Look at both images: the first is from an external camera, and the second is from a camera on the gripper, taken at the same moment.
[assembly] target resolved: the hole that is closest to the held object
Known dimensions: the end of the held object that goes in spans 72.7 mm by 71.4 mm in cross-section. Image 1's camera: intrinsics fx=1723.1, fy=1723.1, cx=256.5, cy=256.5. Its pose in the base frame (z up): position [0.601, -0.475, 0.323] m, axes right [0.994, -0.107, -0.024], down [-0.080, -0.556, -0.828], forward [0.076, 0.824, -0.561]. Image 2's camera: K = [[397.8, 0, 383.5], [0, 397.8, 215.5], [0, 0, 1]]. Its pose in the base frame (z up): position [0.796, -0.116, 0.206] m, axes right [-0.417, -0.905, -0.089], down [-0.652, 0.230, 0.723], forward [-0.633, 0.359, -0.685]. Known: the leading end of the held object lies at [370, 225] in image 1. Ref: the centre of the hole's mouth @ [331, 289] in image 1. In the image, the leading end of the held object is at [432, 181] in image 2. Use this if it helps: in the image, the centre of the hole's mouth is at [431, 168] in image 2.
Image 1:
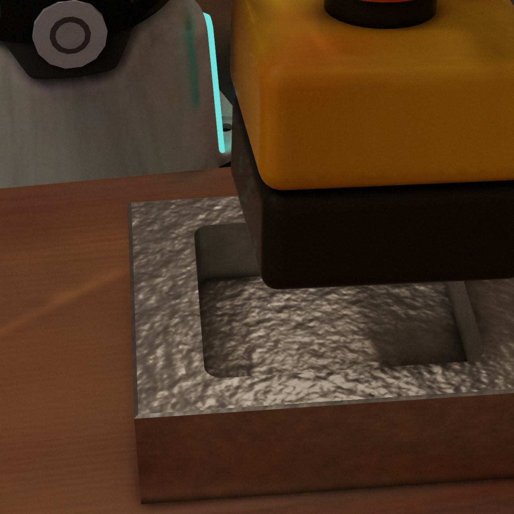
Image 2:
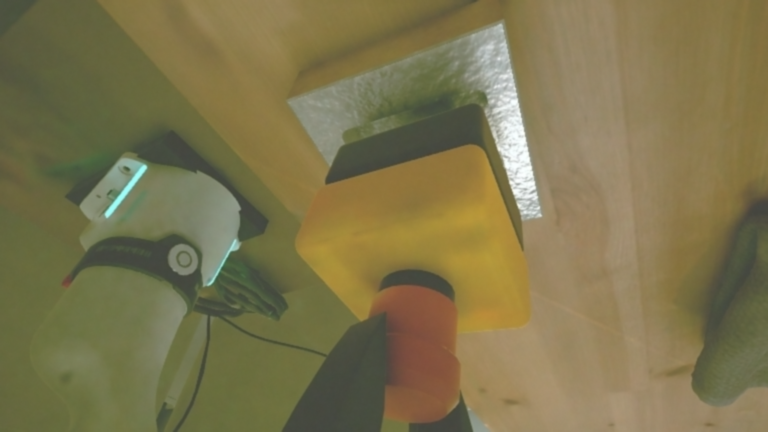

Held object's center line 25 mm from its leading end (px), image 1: [376, 145]
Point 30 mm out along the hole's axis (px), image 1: [331, 202]
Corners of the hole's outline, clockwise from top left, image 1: [192, 225], [442, 210], [488, 360], [205, 379]
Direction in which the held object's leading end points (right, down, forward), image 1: [-0.03, 0.87, 0.49]
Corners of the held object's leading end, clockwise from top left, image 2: [338, 144], [480, 98], [521, 217], [399, 240]
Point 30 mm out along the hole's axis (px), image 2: [430, 206]
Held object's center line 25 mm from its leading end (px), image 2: [426, 216]
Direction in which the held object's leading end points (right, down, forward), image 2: [0.19, -0.69, 0.69]
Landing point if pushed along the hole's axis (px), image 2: [432, 152]
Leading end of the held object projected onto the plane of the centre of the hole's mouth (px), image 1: [368, 295]

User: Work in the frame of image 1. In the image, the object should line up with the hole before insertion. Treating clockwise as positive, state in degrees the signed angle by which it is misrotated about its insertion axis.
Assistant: -3.7°

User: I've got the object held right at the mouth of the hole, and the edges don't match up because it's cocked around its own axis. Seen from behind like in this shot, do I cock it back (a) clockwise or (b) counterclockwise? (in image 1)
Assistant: a

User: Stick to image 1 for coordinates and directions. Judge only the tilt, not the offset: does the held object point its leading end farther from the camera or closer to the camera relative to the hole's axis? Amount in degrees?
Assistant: 5.1° closer

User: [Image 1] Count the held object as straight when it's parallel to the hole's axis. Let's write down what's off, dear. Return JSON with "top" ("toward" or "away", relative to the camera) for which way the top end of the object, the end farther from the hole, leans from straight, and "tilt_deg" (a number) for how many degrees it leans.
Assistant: {"top": "away", "tilt_deg": 5.1}

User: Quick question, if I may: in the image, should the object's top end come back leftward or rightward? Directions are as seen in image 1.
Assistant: It should come back 3.0° leftward.

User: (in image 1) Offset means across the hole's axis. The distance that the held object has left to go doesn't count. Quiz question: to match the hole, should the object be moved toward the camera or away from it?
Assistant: Away from it

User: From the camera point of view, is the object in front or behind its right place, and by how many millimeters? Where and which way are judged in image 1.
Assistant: In front, 3.0 mm
